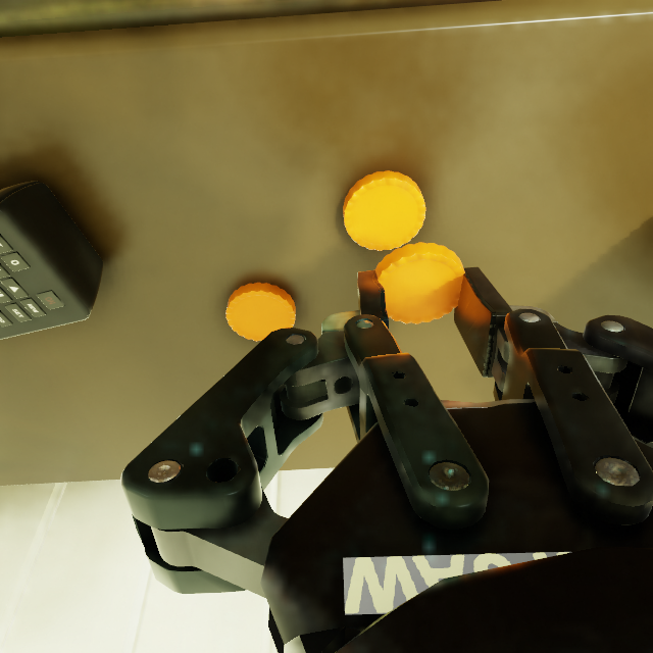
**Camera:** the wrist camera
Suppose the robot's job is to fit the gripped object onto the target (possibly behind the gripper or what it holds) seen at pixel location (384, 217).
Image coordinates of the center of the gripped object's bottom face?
(417, 279)
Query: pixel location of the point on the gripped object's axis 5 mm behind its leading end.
(419, 288)
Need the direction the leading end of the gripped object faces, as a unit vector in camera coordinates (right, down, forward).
[0.00, -0.71, 0.70]
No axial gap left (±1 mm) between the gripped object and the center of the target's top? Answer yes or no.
No
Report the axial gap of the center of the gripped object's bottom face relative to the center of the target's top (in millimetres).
31
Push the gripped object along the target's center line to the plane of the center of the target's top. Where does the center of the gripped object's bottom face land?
(404, 231)
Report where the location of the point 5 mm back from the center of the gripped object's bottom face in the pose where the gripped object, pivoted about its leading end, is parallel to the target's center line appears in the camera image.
(419, 288)
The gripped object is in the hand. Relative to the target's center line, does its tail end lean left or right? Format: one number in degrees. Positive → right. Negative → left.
-1.8
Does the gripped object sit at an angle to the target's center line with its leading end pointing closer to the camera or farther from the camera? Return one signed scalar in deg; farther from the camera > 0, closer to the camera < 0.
-1.4
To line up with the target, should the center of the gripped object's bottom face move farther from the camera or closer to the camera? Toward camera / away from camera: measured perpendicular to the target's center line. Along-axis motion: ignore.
Closer
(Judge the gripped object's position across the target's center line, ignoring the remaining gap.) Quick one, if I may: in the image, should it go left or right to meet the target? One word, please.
left
